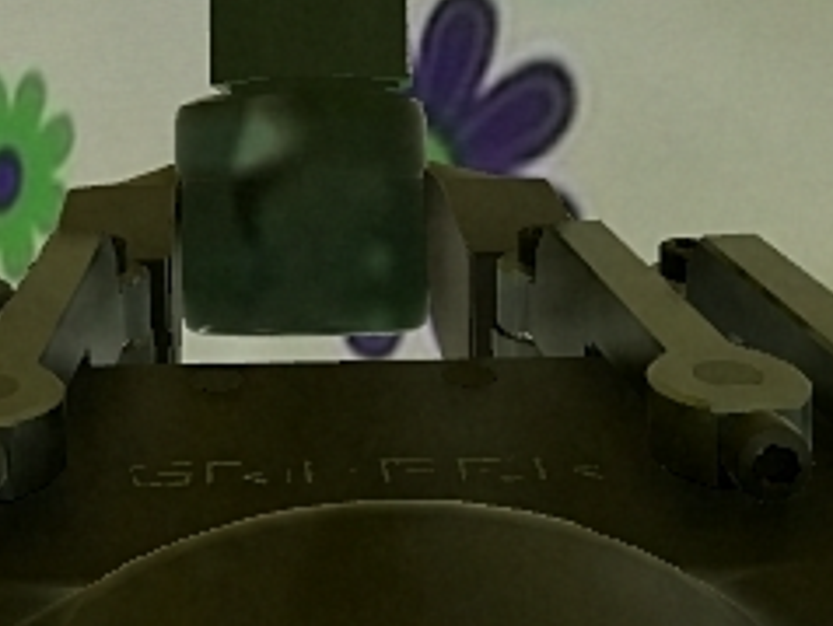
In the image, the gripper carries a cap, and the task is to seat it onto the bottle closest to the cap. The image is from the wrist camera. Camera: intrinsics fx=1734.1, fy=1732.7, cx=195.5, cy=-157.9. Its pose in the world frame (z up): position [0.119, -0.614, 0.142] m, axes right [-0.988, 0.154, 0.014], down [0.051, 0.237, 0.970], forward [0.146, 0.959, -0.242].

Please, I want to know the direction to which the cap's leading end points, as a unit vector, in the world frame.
[0.00, -0.01, -1.00]
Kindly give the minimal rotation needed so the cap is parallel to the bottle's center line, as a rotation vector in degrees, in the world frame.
[1, 0, 0]
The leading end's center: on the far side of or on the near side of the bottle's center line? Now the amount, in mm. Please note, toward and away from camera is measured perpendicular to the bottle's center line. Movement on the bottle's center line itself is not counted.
Can't tell exactly from this view: somewhere between 5 mm to the near side and 13 mm to the far side. A closer look or another angle would help.
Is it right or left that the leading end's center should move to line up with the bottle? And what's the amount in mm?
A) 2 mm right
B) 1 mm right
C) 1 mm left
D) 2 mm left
A
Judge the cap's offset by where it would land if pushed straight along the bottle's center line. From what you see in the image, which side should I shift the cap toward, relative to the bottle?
The right
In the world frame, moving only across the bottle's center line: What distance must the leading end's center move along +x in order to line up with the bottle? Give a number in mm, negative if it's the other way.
-2
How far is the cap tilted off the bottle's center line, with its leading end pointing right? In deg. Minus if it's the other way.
0
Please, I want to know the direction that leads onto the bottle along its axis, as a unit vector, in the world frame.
[0.00, 0.00, -1.00]
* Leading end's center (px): [298, 97]
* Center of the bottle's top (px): [312, 86]
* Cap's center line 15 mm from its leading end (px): [302, 218]
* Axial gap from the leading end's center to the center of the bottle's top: 1 mm
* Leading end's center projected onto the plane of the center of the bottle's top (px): [298, 88]
